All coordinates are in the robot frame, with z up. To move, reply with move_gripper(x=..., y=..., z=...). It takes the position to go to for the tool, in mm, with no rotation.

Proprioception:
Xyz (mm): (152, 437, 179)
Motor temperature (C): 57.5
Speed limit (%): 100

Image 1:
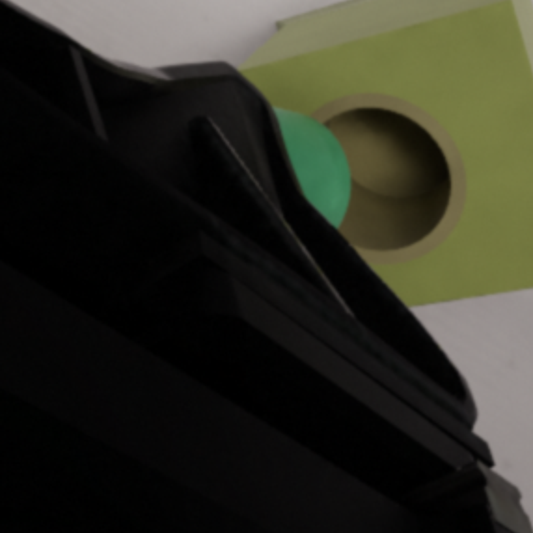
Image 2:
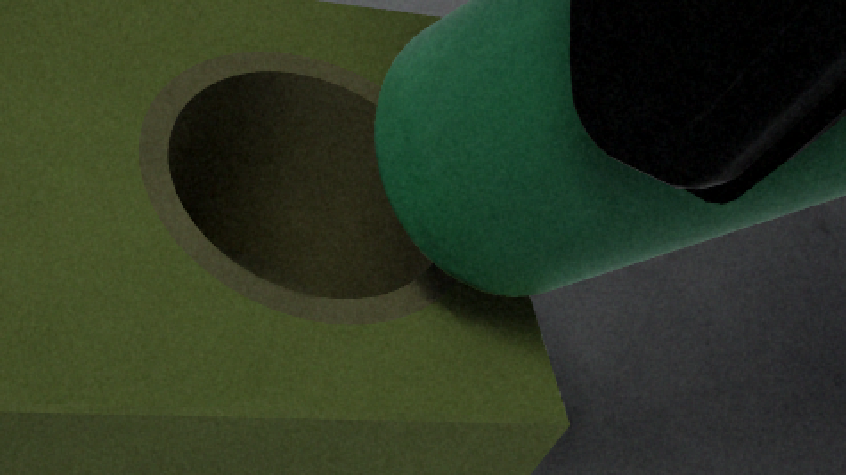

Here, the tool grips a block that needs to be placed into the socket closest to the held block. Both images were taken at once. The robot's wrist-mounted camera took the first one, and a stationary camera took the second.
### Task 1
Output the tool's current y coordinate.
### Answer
437 mm
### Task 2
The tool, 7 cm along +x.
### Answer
move_gripper(x=222, y=437, z=179)
